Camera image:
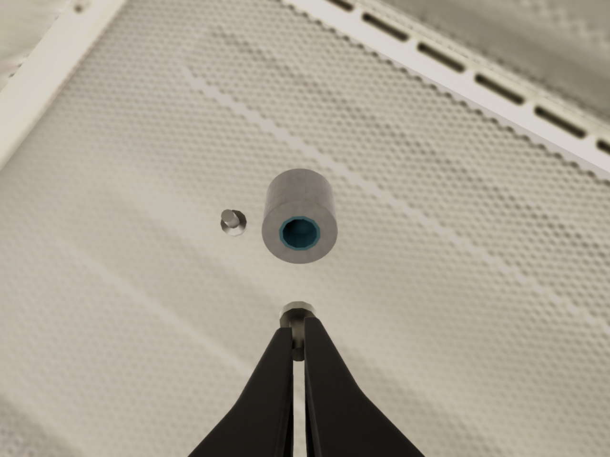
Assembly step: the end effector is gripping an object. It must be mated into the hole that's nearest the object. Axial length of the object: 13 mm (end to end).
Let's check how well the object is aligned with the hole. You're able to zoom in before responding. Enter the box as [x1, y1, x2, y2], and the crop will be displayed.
[200, 150, 440, 390]
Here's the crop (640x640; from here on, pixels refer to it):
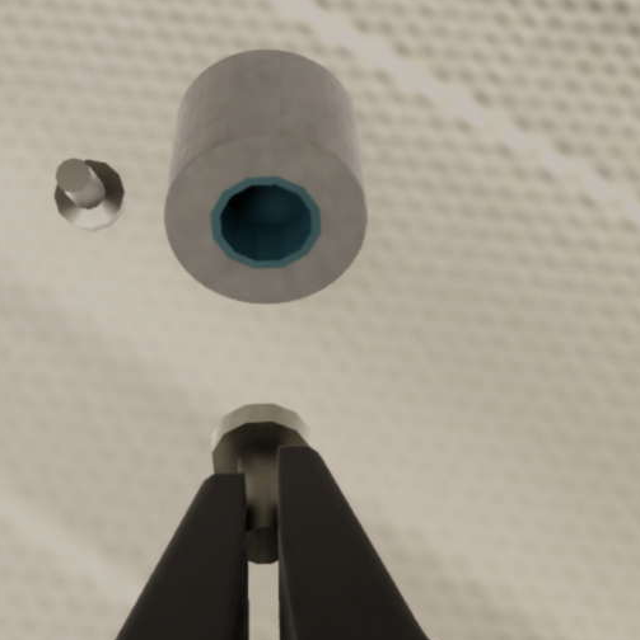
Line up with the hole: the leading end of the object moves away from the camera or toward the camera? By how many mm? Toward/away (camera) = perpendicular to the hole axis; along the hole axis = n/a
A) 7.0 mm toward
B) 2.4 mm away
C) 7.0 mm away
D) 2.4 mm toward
D
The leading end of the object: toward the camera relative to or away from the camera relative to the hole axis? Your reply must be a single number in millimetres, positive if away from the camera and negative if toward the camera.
2.4
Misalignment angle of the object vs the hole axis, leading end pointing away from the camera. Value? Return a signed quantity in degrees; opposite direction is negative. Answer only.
1
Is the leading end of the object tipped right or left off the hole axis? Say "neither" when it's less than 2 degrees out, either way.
neither
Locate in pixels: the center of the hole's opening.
(265, 223)
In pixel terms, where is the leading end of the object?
(262, 441)
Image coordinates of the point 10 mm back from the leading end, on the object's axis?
(262, 520)
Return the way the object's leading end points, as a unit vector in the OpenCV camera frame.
[-0.02, -0.52, 0.85]
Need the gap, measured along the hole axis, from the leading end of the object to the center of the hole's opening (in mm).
32.9 mm
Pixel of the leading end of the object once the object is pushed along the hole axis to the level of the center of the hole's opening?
(263, 241)
